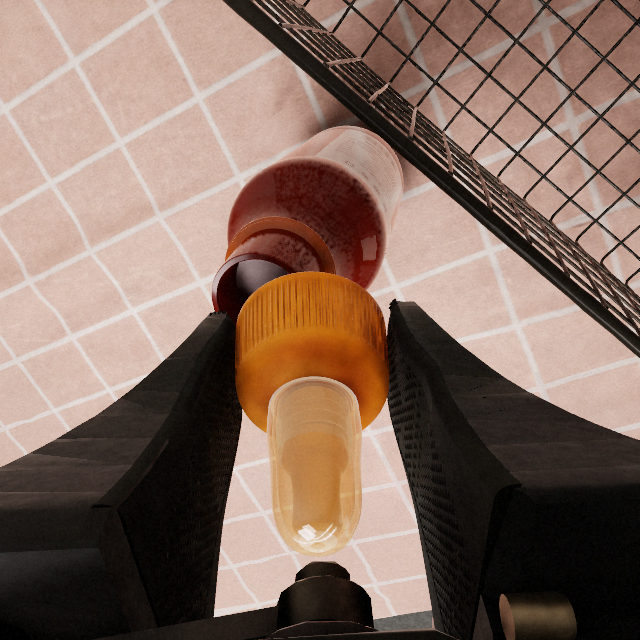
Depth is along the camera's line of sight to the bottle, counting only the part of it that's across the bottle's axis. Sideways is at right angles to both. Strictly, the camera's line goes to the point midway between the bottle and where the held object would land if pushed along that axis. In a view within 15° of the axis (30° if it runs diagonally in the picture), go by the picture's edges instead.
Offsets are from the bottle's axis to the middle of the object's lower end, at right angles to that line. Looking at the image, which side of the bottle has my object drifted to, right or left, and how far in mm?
Right, 13 mm
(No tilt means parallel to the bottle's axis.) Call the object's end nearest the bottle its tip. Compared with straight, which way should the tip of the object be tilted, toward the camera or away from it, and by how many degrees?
Away from the camera, 5.0°
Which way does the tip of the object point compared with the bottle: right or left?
Left
